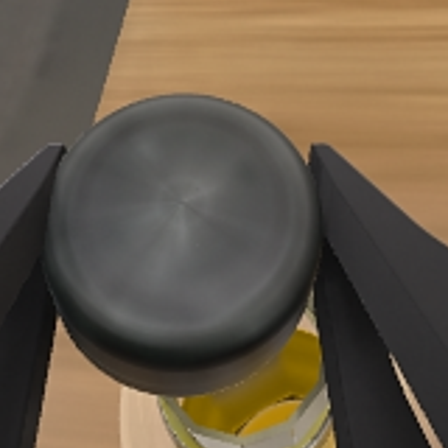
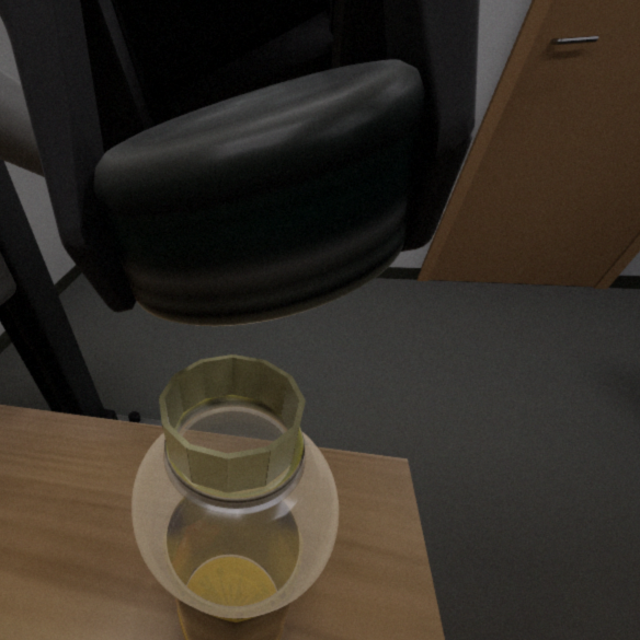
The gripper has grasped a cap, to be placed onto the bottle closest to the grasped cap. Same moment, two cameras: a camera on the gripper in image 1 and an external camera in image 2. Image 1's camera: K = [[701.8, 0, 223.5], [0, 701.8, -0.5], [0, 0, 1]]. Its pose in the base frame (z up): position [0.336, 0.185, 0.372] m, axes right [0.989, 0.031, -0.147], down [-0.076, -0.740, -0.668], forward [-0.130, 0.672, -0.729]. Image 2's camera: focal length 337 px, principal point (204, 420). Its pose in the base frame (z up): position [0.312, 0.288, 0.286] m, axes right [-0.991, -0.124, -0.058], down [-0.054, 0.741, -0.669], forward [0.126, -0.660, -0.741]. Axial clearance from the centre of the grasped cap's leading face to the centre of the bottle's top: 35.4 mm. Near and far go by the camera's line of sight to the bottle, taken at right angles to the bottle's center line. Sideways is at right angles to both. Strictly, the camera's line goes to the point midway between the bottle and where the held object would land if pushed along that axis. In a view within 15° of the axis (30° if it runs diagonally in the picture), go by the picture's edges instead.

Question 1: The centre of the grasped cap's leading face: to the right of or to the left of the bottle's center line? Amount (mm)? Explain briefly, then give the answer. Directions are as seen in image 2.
Lower end at (256, 254), bottle at (230, 399)
Gap along the axis ≈ 35.4 mm
Pushed straight on, it lands at (248, 407)
Its miss has a component of 18.1 px right
Scale that way ≈ 4.13 px/mm
Offset = 18.1 / 4.13 = 4.4 mm
Answer: 4.4 mm right
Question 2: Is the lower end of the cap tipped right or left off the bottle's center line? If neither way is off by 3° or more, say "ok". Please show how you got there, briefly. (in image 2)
Lower end at (256, 254)
10 mm back along its center line: (247, 182)
If it were straight, that would be at (260, 181)
The difference has a component of 13.0 px left
At about 7.18 px/mm, that's 13.0 / 7.18 = 1.8 mm
Its back end leans asin(1.8 / 10) = 10° that way, so its lower end points right
Answer: Right
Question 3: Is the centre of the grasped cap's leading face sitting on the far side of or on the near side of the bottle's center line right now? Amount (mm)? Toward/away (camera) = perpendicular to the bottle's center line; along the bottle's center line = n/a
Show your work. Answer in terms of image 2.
Image 2: lower end at (256, 254), bottle at (230, 399)
Image 1: lower end at (183, 253), bottle at (239, 338)
Let g be the gap along the axis, d the offset away from image 2's camera, and s the offset to the right in image 2
s ≈ 4.4 mm
In image 2 it looks 23.4 mm out along the axis: 0.71 g + 0.7 d - 0.03 s = 23.4
In image 1 it looks 15.0 mm out along the axis: 0.31 g - 0.88 d + 0.36 s = 15.0
Solving: g = 35.8 mm, d = -2.6 mm
Answer: 2.6 mm to the near side
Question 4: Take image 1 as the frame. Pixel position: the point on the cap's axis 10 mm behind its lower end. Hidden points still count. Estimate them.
(183, 226)
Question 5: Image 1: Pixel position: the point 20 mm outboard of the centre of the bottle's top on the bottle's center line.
(224, 302)
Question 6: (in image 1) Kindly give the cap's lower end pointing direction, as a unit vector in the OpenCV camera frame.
[-0.03, 0.67, 0.74]
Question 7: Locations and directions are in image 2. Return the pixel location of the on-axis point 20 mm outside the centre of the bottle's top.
(230, 328)
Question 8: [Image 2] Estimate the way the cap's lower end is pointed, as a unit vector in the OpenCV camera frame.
[0.24, 0.67, 0.70]
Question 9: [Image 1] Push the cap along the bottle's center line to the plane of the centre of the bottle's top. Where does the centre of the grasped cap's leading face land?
(217, 325)
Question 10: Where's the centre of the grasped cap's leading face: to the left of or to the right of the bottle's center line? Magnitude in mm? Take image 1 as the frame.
2.9 mm left
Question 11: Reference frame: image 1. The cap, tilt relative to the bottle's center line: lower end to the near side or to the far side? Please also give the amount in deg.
5° to the far side
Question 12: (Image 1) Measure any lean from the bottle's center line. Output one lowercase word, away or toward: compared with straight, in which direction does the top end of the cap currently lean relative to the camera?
toward
